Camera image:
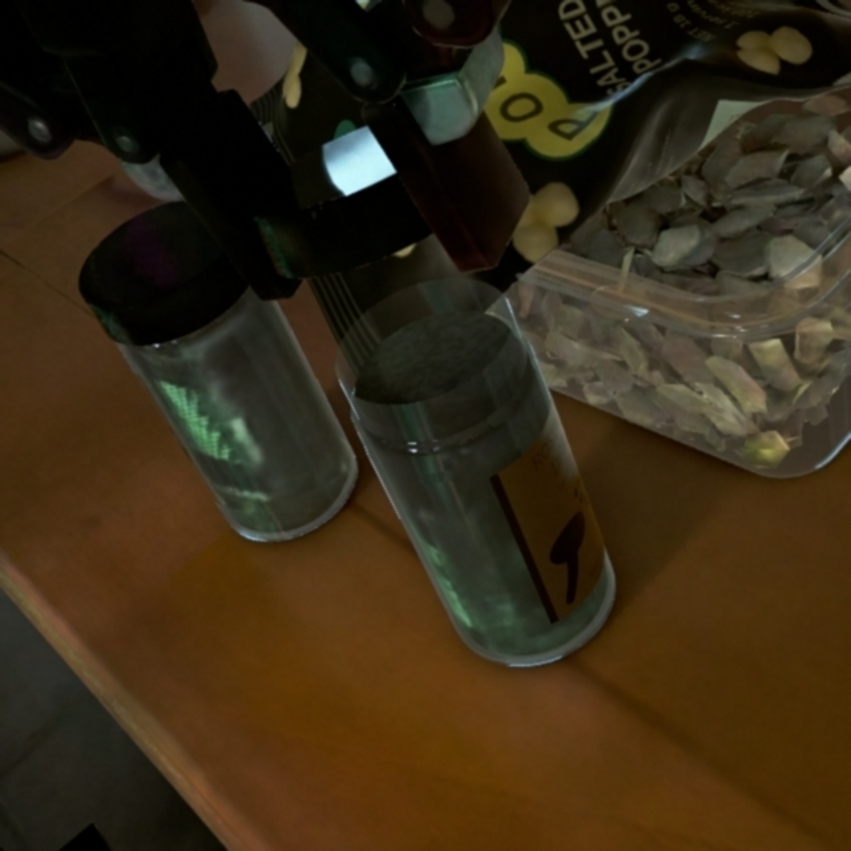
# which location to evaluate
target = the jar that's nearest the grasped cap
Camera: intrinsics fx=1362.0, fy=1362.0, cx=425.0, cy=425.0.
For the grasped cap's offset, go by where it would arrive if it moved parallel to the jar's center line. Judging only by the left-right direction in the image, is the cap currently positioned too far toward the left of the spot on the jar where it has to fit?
No
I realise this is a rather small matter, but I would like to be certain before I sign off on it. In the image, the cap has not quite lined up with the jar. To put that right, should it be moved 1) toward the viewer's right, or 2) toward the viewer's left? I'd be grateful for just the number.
2
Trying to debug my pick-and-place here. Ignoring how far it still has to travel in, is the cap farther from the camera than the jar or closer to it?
Closer
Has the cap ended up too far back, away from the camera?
No
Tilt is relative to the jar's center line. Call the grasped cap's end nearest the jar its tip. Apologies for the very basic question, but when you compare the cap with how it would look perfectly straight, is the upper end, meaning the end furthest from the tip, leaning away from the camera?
Yes
